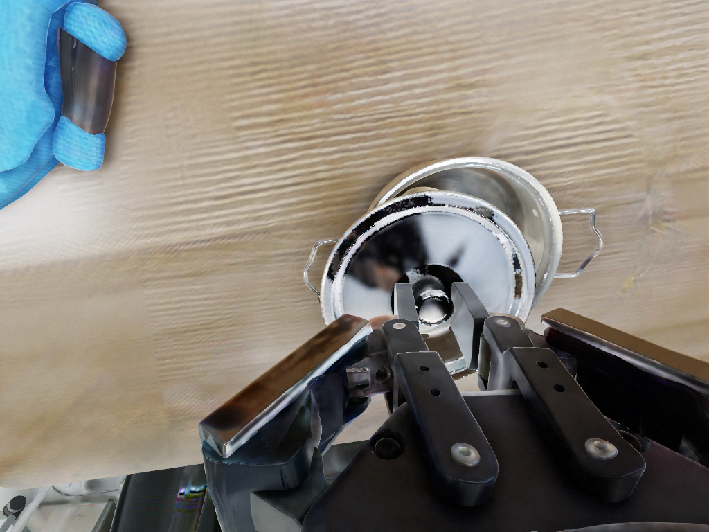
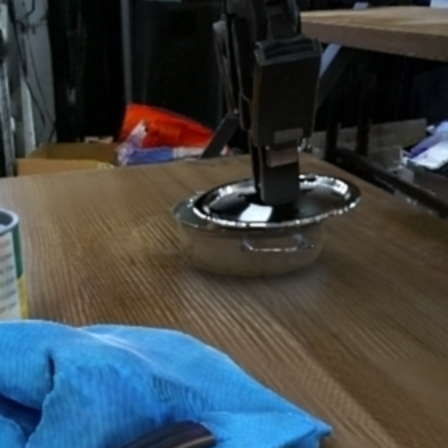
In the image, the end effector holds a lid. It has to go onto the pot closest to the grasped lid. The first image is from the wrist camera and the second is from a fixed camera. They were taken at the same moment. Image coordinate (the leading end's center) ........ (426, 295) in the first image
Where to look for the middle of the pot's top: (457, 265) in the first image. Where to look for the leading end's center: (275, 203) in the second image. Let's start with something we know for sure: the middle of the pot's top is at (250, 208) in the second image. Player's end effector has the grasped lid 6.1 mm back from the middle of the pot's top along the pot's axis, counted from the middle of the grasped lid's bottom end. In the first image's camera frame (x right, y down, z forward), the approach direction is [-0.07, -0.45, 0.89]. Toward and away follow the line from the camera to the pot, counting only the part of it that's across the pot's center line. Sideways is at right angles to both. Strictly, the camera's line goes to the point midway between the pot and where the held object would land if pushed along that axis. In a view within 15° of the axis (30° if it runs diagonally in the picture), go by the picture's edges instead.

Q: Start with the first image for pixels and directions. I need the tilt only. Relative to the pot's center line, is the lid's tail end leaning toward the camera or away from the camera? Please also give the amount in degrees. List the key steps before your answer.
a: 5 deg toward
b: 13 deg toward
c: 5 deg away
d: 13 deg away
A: If it were straight, the lid would be seen about 34° from end-on
It's seen about 29° from end-on
Its tail end leans 34 - 29 = 5° toward the camera, so its leading end points away from the camera
Final answer: a
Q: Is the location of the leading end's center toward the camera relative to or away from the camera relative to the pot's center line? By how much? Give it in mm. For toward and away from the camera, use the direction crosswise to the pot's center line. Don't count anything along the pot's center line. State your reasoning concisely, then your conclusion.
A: The first image: leading end at (426, 295), pot at (457, 265)
The second image: leading end at (275, 203), pot at (250, 208)
Let g be the gap along the axis, d the offset away from the first image's camera, and s the offset to the right in the first image
s ≈ -19.0 mm
In the first image it looks 4.2 mm out along the axis: 0.54 g + 0.84 d + 0.08 s = 4.2
In the second image it looks 2.7 mm out along the axis: 0.97 g + 0.17 d + 0.19 s = 2.7
Solving: g = 6.0 mm, d = 3.0 mm
Final answer: away, 3.0 mm
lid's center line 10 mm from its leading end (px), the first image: (431, 306)
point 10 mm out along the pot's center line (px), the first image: (464, 275)
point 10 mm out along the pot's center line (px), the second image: (250, 192)
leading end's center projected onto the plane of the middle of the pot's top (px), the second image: (275, 213)
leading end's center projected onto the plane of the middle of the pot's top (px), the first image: (423, 289)
